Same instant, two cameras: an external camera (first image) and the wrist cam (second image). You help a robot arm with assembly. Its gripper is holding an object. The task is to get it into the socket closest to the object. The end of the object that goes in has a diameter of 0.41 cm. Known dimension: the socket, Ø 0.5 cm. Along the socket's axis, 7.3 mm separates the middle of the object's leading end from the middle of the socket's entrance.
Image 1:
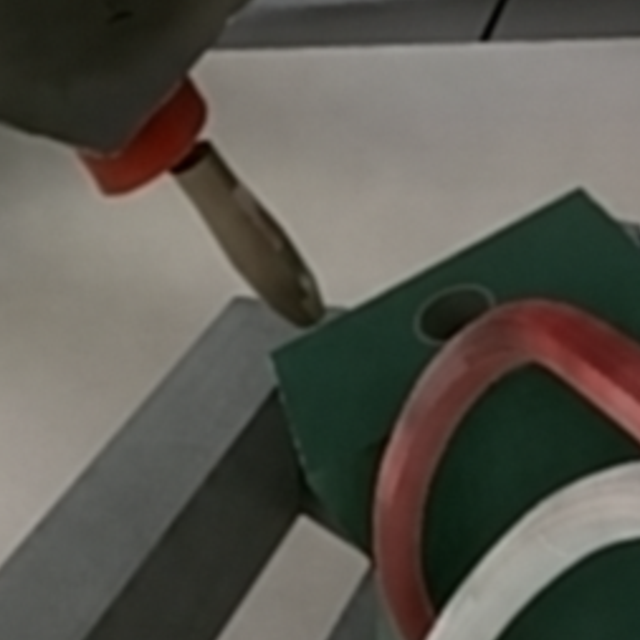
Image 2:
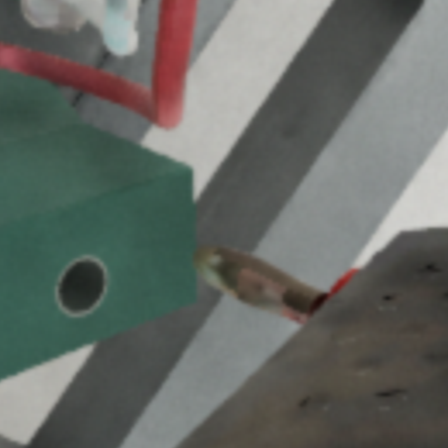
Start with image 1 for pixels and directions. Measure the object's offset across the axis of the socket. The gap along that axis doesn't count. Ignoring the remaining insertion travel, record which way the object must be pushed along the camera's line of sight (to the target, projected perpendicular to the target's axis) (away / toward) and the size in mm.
Away, 2.2 mm
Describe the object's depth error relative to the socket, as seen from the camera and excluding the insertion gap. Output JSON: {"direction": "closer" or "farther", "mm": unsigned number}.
{"direction": "closer", "mm": 2.2}
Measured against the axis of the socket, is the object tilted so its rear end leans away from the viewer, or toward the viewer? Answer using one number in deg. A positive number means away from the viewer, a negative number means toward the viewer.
0
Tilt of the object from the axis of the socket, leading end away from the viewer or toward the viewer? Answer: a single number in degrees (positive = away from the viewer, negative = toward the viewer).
0
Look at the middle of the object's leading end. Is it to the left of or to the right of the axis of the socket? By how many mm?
7.9 mm left
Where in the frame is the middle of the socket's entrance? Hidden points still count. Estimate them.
(453, 314)
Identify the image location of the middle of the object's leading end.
(309, 317)
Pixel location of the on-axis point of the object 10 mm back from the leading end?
(231, 207)
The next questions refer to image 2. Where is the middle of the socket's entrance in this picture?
(82, 286)
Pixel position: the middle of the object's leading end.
(202, 257)
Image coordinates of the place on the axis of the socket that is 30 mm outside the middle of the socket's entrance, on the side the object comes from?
(326, 412)
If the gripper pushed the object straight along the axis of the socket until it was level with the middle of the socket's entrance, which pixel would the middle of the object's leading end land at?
(148, 233)
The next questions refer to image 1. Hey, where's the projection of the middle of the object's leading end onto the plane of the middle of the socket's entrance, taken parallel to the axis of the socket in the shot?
(364, 391)
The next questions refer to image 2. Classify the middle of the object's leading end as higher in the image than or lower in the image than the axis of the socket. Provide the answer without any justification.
higher
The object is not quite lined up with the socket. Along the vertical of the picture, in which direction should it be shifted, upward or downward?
Downward
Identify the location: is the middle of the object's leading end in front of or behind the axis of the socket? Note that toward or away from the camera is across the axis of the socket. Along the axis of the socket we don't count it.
behind
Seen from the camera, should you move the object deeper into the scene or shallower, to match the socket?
Shallower
